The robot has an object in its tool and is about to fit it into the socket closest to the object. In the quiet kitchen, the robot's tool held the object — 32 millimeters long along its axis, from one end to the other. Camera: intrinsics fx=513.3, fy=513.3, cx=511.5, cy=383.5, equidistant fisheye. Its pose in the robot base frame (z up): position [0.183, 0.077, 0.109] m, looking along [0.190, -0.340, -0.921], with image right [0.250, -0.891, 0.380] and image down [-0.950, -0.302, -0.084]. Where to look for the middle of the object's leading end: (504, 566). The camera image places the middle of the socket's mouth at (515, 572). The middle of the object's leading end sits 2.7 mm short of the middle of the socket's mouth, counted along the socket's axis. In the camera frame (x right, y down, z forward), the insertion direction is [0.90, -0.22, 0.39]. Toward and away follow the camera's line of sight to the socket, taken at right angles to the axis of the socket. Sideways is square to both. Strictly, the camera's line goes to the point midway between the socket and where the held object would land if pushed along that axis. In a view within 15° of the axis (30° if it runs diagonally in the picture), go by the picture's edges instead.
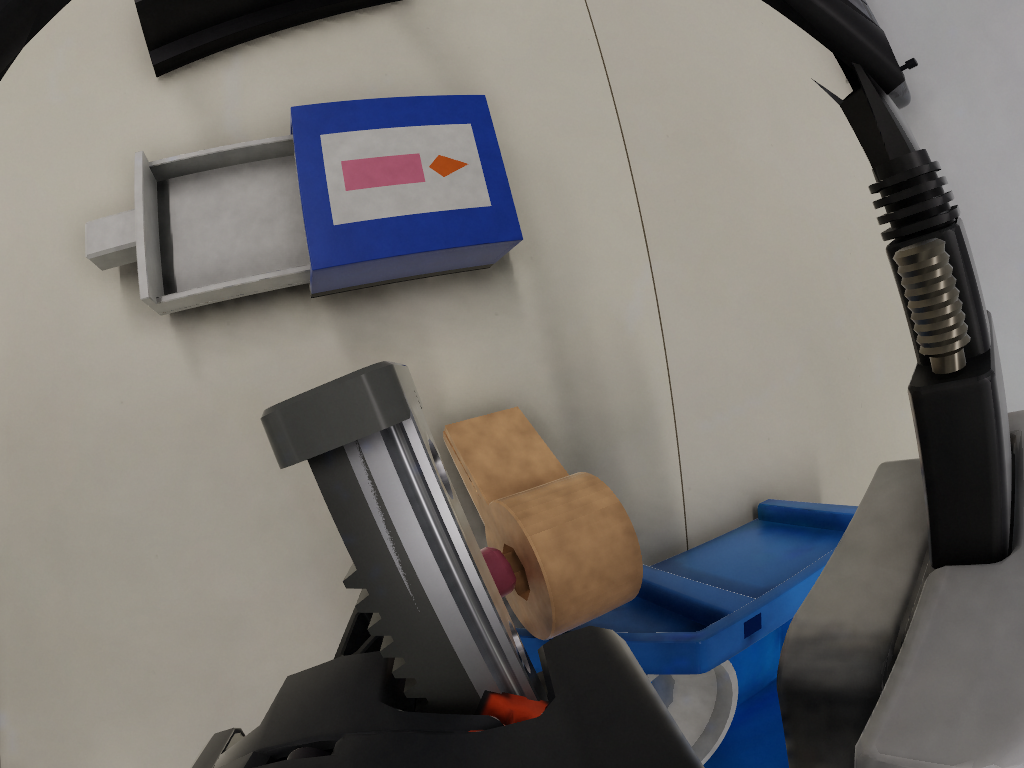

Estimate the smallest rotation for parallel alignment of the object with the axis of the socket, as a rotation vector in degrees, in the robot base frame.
[-3, -2, -8]
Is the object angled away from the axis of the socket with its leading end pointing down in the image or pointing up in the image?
up
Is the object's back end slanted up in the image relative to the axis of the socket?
no
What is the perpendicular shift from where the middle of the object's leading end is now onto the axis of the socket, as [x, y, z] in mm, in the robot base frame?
[-2.5, -1.5, -0.4]
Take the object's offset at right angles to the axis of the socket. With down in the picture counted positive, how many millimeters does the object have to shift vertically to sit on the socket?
2.6 mm
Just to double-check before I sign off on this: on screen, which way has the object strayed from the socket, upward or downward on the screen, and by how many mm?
Upward, 2.6 mm
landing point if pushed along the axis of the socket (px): (513, 563)
